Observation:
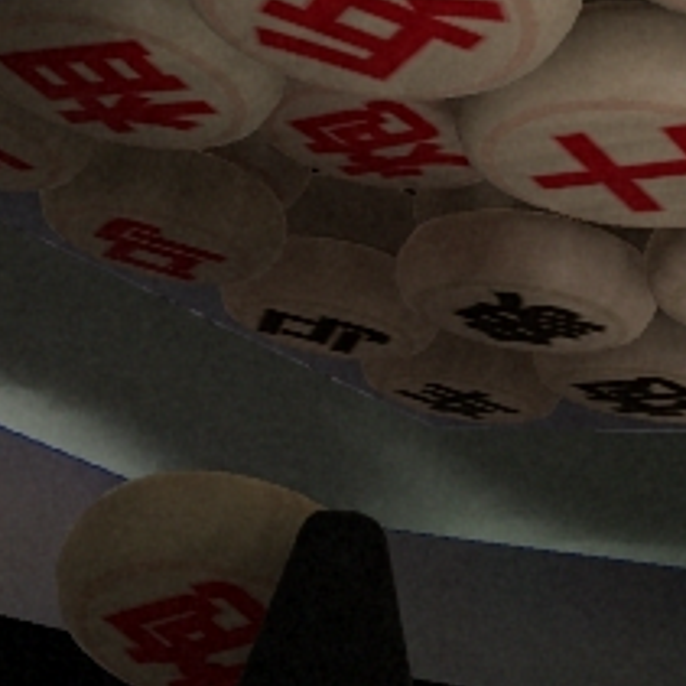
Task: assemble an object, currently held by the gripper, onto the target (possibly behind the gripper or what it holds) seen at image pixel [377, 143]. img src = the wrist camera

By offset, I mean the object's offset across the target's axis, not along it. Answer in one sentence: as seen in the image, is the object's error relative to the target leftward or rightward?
Its error is leftward.
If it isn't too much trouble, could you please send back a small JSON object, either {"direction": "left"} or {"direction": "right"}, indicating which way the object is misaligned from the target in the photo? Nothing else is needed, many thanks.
{"direction": "left"}
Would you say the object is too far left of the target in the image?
Yes
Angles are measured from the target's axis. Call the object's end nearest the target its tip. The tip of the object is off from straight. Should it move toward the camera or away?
toward
